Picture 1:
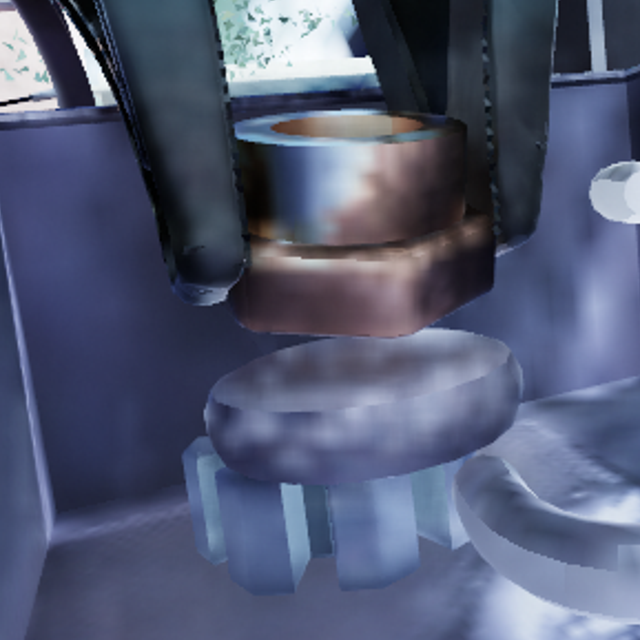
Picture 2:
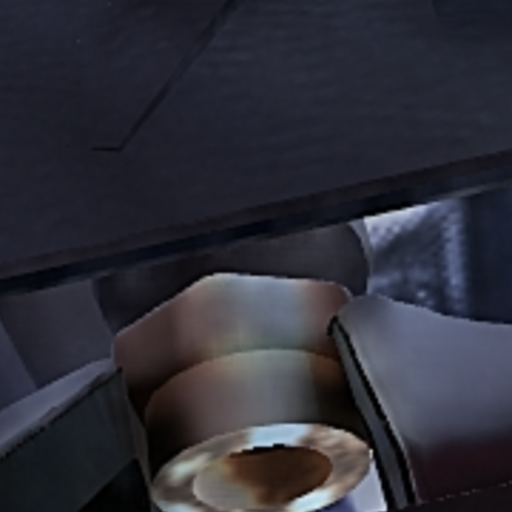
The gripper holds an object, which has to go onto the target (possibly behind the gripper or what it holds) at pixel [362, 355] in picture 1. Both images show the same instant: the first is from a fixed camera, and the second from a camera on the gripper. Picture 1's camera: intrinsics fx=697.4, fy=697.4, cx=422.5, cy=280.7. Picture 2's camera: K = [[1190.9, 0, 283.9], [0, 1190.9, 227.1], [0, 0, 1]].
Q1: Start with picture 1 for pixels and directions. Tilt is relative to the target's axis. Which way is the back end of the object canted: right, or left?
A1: It's canted right.

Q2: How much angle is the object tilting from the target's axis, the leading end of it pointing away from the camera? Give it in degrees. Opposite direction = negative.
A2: 14
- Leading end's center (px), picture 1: (354, 287)
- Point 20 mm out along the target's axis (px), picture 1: (339, 157)
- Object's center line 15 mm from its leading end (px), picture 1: (348, 136)
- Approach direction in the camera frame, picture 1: [0.11, 0.99, 0.12]
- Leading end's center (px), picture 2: (240, 340)
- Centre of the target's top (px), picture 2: (236, 293)
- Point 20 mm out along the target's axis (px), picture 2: (251, 428)
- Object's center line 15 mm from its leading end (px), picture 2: (261, 469)
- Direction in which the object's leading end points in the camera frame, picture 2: [-0.16, -0.79, 0.59]
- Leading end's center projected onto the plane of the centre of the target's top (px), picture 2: (235, 296)
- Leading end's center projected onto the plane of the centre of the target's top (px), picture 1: (362, 356)

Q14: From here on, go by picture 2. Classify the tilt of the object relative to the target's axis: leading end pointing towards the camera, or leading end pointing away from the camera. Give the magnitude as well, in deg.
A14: Towards, 15°

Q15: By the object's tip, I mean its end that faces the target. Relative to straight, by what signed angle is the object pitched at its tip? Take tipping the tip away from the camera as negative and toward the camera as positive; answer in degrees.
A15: +15°

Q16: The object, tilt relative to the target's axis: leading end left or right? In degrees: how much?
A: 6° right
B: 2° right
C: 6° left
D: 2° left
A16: D
